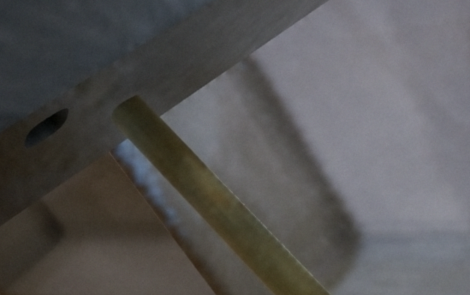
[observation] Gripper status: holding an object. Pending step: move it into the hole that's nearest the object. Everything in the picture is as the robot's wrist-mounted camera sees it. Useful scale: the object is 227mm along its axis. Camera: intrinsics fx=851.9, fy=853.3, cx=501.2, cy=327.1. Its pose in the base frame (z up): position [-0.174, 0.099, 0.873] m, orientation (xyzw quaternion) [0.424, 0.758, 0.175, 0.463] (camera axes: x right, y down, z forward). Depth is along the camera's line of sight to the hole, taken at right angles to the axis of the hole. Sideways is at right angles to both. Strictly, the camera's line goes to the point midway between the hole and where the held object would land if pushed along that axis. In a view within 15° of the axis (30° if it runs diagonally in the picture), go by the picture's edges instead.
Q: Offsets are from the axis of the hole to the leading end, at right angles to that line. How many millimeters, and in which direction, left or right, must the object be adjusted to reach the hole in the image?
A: 7.8 mm, left

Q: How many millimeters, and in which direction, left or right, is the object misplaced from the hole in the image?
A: 7.8 mm, right

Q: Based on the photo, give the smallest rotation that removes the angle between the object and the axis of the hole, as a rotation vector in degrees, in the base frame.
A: [-3, 1, -4]

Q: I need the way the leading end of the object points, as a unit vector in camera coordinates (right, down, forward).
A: [-0.67, -0.73, -0.12]

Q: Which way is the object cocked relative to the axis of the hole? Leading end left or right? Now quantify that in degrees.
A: Right, 1°

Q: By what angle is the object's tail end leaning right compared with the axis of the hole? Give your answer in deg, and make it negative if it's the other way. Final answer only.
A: -1

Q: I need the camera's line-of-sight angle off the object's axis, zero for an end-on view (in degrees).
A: 71°

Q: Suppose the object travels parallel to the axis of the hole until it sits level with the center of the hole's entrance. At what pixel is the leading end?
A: (114, 97)

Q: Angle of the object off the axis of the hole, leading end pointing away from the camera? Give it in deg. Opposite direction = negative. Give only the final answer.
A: 5

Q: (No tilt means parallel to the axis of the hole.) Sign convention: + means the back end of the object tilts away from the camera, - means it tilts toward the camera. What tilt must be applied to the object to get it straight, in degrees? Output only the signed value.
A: +5

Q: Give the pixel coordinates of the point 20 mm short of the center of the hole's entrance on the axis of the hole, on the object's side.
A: (183, 264)

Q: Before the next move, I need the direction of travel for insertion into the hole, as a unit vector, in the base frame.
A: [-0.39, -0.92, 0.00]

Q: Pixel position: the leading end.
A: (125, 108)

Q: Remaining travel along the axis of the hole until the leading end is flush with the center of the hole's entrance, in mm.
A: 1.7 mm

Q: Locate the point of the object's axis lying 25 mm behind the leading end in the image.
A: (273, 264)

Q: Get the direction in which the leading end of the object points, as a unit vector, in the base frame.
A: [-0.32, -0.95, -0.05]

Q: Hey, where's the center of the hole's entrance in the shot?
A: (46, 128)

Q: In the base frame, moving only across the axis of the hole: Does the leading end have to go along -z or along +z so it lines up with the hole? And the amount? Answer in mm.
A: +z, 10.1 mm

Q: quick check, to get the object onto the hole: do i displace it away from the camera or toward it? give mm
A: toward the camera, 7.7 mm

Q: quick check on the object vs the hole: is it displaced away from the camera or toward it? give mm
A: away from the camera, 7.7 mm
